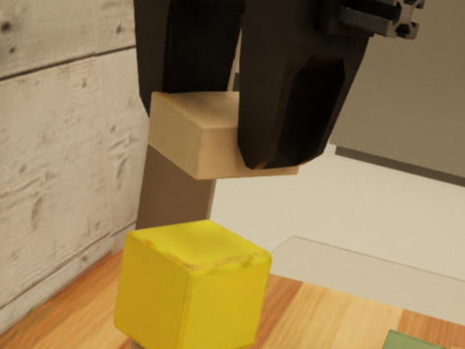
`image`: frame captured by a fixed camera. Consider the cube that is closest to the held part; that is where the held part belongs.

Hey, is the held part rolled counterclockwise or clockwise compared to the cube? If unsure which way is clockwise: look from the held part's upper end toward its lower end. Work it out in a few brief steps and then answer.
Across its lower end, its midline runs from x=169, y=161 to x=270, y=157
Matched to the cube, that would run from x=176, y=165 to x=263, y=153
So it's rolled about 13° clockwise
=> clockwise

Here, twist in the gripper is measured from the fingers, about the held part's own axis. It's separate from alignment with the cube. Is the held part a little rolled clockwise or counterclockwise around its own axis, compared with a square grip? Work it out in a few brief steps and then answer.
Across its lower end, its midline runs from x=169, y=161 to x=270, y=157
Square in the fingers, that would run from x=175, y=164 to x=264, y=154
So it's rolled about 11° clockwise
=> clockwise

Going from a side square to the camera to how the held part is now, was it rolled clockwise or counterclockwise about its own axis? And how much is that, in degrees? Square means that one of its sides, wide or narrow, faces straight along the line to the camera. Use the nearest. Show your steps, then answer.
Across its lower end, its midline runs from x=169, y=161 to x=270, y=157
Square to the camera, that would run from x=164, y=152 to x=277, y=166
So it's rolled about 30° counterclockwise
=> counterclockwise, 30 degrees

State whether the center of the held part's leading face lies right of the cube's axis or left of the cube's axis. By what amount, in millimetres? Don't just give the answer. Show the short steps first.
Lower end at x=221, y=159, cube at x=201, y=240
Gap along the axis ≈ 24.0 mm
Pushed straight on, it lands at x=206, y=244
Its miss has a component of 6.0 px right
Scale that way ≈ 3.73 px/mm
Offset = 6.0 / 3.73 = 1.6 mm
=> right, 1.6 mm

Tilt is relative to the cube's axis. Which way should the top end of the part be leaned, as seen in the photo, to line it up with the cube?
Right

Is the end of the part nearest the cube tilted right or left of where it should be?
right
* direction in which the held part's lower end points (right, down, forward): [-0.15, 0.92, 0.37]
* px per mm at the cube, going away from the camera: 1.3
